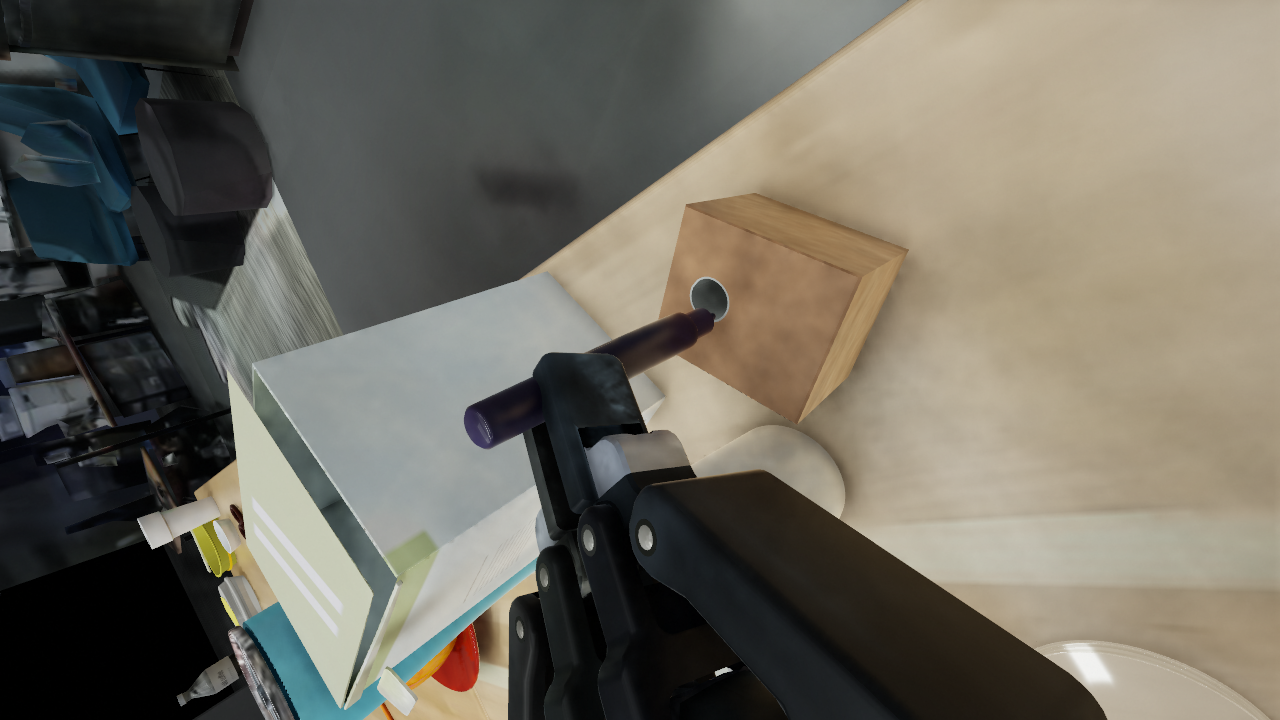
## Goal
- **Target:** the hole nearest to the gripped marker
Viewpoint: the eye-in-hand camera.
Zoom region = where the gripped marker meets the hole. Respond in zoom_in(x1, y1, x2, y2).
zoom_in(610, 240, 760, 390)
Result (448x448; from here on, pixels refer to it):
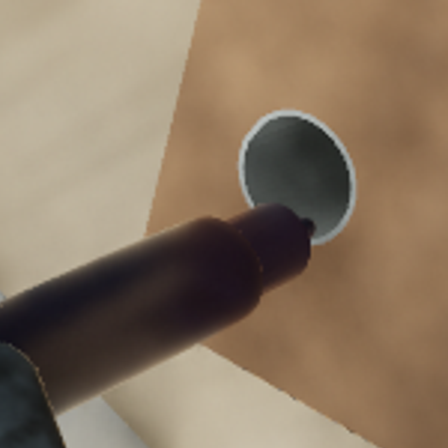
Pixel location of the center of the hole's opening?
(296, 178)
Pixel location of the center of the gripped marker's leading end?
(310, 225)
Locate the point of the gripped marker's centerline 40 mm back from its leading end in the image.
(98, 329)
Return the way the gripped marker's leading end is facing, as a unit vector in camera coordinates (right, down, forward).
[0.62, -0.31, 0.72]
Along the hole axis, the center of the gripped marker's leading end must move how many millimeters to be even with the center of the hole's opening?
1.3 mm
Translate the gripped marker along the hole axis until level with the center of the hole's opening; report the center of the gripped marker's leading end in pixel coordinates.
(316, 222)
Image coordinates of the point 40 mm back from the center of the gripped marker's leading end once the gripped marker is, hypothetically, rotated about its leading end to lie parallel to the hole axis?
(94, 324)
